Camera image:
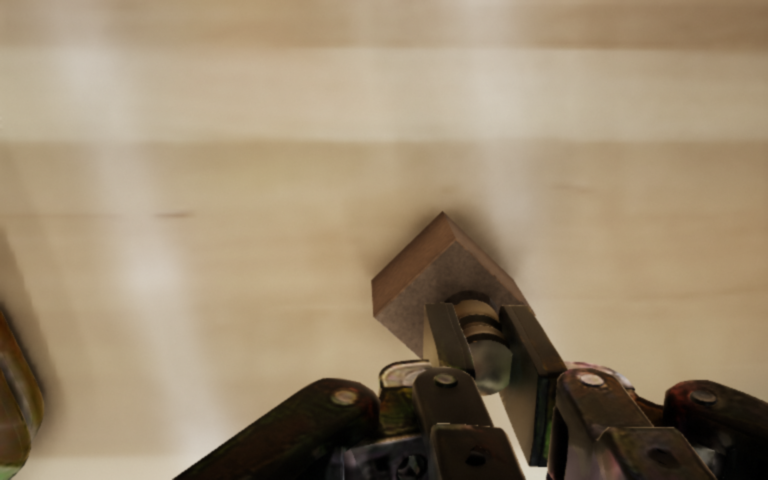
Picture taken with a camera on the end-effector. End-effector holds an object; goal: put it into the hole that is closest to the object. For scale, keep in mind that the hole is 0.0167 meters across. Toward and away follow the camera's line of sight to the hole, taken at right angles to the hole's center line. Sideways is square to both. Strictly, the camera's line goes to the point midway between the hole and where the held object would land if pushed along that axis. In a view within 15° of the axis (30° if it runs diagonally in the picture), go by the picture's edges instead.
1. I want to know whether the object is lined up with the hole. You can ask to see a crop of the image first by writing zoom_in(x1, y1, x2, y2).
zoom_in(410, 210, 560, 360)
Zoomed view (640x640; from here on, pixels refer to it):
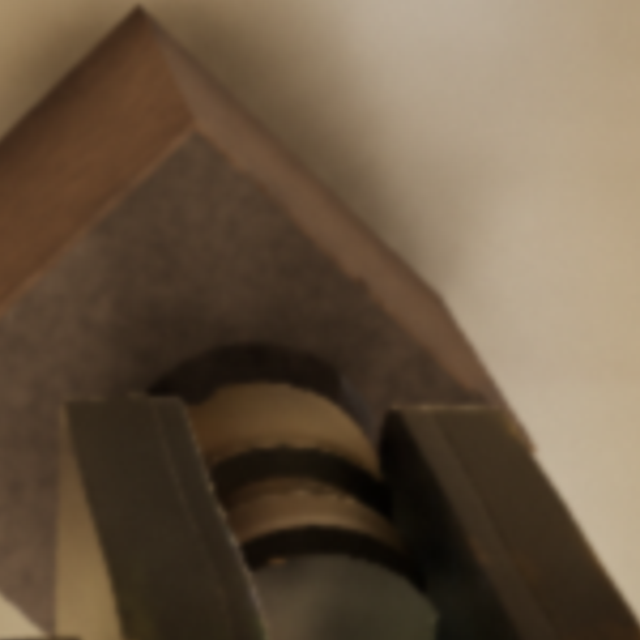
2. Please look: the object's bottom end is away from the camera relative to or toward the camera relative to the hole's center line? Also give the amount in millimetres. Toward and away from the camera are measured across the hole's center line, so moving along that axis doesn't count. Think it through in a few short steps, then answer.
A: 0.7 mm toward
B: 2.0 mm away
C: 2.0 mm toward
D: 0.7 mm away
Leading end at [251, 490], hole at [248, 466]
Gap along the axis ≈ 7.6 mm
Pushed straight in, it lands at [231, 440]
Its miss has a component of 29.4 px toward the camera
Scale that way ≈ 14.46 px/mm
Offset = 29.4 / 14.46 = 2.0 mm
Answer: C
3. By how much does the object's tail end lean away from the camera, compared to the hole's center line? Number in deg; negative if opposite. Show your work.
Leading end at [251, 490]
10 mm back along its center line: [277, 567]
If it were straight, that would be at [278, 562]
The difference has a component of 4.1 px away from the camera
At about 15.73 px/mm, that's 4.1 / 15.73 = 0.3 mm
Its tail end leans asin(0.3 / 10) = 2° that way, so its leading end points toward the camera
Answer: 2
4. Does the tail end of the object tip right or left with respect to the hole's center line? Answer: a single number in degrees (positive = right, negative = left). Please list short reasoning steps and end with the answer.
Leading end at [251, 490]
10 mm back along its center line: [277, 567]
If it were straight, that would be at [278, 562]
The difference has a component of 2.7 px left
At about 17.47 px/mm, that's 2.7 / 17.47 = 0.2 mm
Its tail end leans asin(0.2 / 10) = 1° that way, so its leading end points right
Answer: -1
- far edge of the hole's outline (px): [291, 577]
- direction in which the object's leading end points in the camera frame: [-0.03, -0.32, 0.95]
